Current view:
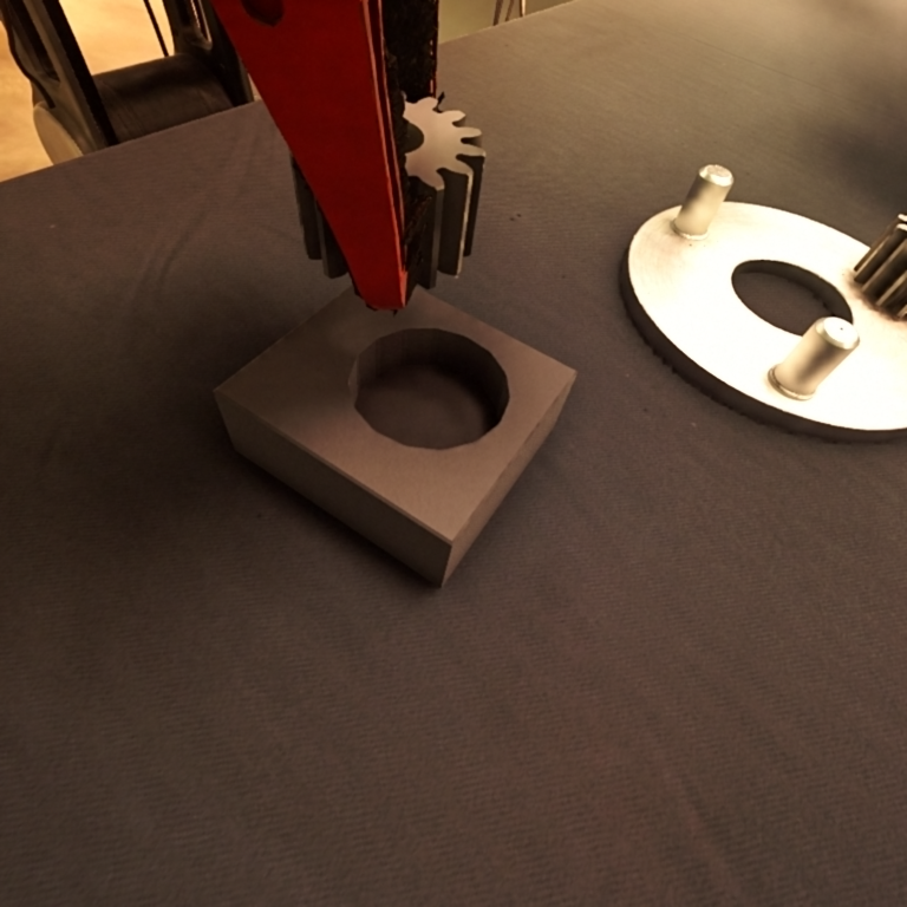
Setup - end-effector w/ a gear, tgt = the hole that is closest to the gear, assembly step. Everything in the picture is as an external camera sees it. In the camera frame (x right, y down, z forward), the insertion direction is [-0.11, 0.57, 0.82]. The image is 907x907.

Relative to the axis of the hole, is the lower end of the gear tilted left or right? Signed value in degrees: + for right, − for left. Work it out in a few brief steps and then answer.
Lower end at [388, 238]
10 mm back along its center line: [388, 202]
If it were straight, that would be at [389, 201]
The difference has a component of 0.8 px left
At about 4.25 px/mm, that's 0.8 / 4.25 = 0.2 mm
Its top leans asin(0.2 / 10) = 1° that way, so its lower end points right
So: 1
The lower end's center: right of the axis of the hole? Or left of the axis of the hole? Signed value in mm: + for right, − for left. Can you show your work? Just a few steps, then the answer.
Lower end at [388, 238], hole at [430, 383]
Gap along the axis ≈ 27.1 mm
Pushed straight in, it lands at [387, 320]
Its miss has a component of 47.1 px left
Scale that way ≈ 3.55 px/mm
Offset = 47.1 / 3.55 = 13.3 mm
So: -13.3
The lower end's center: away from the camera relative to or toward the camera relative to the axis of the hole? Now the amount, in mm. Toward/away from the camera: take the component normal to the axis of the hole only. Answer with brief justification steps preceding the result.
Lower end at [388, 238], hole at [430, 383]
Gap along the axis ≈ 27.1 mm
Pushed straight in, it lands at [387, 320]
Its miss has a component of 58.9 px away from the camera
Scale that way ≈ 2.53 px/mm
Offset = 58.9 / 2.53 = 23.3 mm
So: 23.3 mm away
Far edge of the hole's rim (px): [432, 328]
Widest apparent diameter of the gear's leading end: 169 px
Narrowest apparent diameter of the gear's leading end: 104 px
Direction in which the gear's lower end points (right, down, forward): [-0.10, 0.54, 0.83]
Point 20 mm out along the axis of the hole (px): [437, 328]
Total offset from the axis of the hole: 26.8 mm
